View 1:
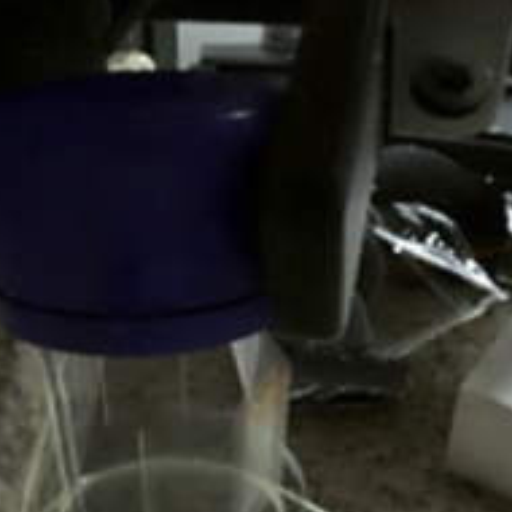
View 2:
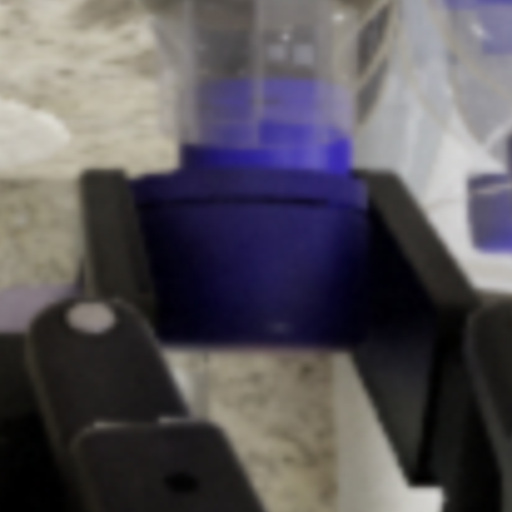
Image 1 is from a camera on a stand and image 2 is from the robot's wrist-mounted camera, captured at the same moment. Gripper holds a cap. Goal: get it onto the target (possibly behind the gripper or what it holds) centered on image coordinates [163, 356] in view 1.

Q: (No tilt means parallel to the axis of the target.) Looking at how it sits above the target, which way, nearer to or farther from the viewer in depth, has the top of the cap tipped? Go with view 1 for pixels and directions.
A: Away from the viewer

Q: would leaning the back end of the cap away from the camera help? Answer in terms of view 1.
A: no

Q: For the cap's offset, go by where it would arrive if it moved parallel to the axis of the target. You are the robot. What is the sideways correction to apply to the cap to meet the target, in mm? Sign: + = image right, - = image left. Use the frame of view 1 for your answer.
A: +1.8 mm

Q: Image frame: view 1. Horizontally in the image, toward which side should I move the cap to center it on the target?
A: The right.

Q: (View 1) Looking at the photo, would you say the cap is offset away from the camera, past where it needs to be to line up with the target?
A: Yes

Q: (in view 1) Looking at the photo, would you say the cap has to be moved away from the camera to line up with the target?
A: No
